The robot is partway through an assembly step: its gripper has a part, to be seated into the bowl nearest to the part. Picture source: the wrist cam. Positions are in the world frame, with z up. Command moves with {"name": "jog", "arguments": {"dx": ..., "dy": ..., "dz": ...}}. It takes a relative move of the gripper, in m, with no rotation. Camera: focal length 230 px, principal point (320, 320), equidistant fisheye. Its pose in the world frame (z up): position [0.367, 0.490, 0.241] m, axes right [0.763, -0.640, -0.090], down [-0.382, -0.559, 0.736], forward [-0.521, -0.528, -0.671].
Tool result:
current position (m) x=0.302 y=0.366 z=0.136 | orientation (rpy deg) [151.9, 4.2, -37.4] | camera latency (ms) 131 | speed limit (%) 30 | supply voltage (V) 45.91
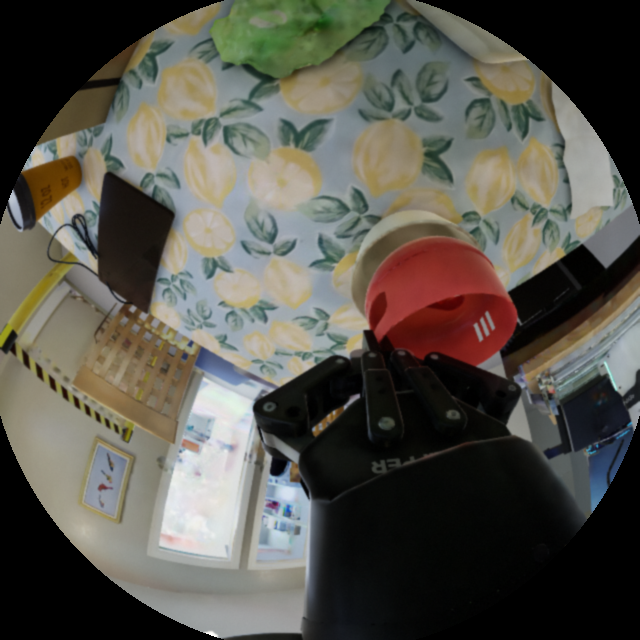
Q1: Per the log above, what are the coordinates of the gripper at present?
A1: x=0.302 y=0.366 z=0.136
